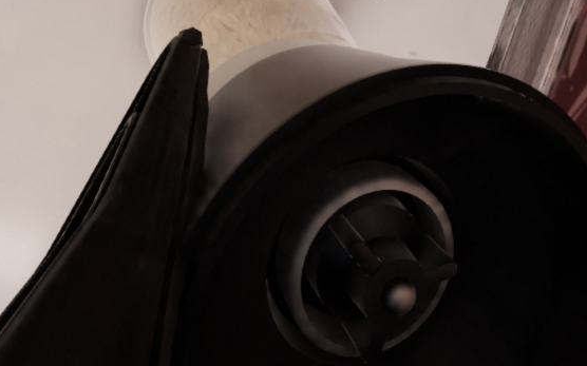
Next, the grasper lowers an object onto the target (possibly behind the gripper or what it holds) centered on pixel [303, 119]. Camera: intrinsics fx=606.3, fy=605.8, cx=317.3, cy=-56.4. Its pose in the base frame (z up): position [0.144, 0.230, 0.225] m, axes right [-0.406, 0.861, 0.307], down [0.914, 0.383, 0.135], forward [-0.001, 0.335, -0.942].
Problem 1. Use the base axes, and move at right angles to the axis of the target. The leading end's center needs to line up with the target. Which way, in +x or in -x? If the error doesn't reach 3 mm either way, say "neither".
-x

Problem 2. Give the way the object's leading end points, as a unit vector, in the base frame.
[0.09, 0.00, -1.00]

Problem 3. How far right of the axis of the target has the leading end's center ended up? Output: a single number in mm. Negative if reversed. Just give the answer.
-6.6

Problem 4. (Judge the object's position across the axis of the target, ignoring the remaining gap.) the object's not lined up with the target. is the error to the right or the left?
to the left

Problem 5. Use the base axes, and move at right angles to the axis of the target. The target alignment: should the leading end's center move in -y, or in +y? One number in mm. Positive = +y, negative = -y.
5.2

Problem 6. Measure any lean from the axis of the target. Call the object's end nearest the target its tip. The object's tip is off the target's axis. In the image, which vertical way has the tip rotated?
Down

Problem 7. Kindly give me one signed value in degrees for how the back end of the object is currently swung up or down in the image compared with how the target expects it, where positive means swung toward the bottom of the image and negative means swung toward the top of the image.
-4.4°

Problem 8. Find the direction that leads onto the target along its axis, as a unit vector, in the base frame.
[0.00, 0.00, -1.00]

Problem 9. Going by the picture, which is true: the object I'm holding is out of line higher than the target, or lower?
lower

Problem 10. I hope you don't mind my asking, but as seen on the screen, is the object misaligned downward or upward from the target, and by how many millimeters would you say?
Downward, 1.8 mm
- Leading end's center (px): (286, 152)
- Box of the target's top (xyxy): [212, 31, 386, 205]
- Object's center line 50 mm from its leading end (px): (404, 304)
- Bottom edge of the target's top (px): (303, 204)
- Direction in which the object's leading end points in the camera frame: [-0.34, -0.06, 0.94]

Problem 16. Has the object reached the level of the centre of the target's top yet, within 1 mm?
No
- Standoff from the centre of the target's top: 9.9 mm
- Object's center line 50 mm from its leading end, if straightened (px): (390, 337)
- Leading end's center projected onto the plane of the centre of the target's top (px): (274, 131)
